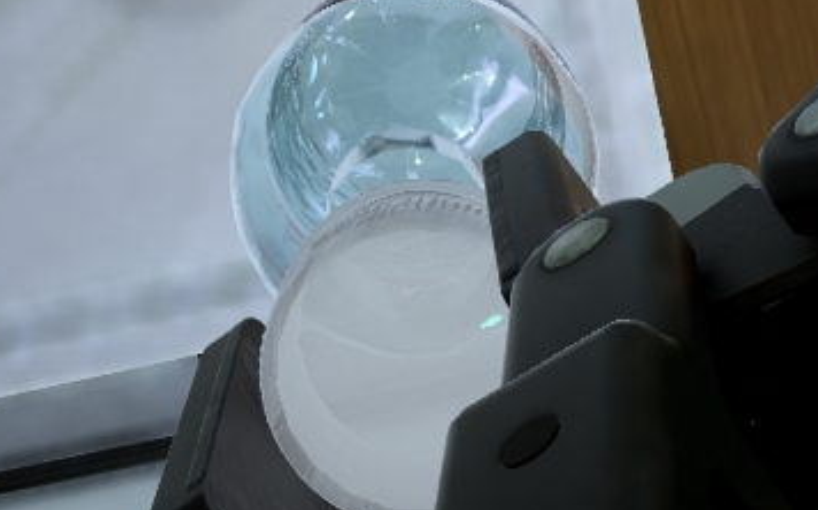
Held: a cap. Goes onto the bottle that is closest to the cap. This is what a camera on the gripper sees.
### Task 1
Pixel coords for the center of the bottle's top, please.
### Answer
(408, 232)
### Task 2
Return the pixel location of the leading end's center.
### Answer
(428, 330)
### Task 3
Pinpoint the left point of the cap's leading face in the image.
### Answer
(274, 330)
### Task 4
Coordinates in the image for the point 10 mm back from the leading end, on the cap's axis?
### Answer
(421, 361)
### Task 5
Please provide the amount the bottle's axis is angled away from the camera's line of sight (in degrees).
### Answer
12
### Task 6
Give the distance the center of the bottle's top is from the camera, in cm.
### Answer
21.5 cm
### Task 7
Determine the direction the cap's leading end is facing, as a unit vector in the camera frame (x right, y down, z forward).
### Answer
[0.02, -0.08, 1.00]
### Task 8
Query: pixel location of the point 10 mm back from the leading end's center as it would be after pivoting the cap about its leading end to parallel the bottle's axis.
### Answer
(428, 363)
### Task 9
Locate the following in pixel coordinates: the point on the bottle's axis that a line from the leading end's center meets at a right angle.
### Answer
(398, 401)
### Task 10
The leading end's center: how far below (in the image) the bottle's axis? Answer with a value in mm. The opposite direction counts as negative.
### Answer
-6.7
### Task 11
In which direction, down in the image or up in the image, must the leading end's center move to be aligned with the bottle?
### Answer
down
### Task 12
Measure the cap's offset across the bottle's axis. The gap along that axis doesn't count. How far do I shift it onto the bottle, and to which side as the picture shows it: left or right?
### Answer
2.9 mm to the left
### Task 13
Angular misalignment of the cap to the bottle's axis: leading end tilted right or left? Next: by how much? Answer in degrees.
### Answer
3° right
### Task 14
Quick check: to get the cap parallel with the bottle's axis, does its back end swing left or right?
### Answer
right
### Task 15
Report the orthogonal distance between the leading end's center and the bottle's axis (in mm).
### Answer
7.3
